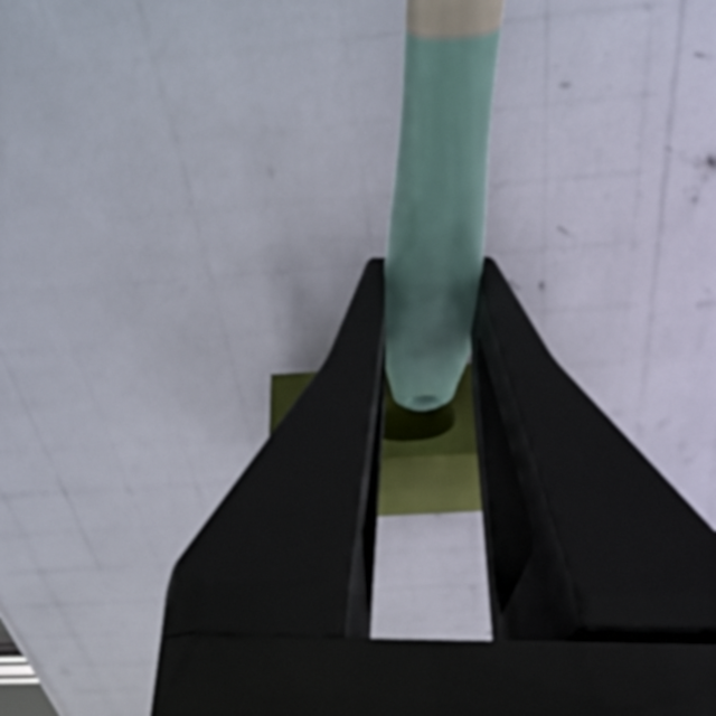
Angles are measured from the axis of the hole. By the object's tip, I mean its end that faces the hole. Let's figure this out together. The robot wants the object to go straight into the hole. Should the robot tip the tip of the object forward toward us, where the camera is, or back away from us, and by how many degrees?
Forward toward us, 2 degrees.
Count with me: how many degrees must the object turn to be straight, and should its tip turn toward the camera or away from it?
2 degrees, toward the camera.
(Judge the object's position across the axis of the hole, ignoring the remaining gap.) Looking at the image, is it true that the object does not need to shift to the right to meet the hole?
Yes
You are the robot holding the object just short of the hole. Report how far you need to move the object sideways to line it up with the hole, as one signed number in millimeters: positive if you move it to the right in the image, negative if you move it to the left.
-2.9 mm
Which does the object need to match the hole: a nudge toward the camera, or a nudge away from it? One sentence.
It needs a nudge toward the camera.
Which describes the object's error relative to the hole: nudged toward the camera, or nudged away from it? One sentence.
It's nudged away from the camera.
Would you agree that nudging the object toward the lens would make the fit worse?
No
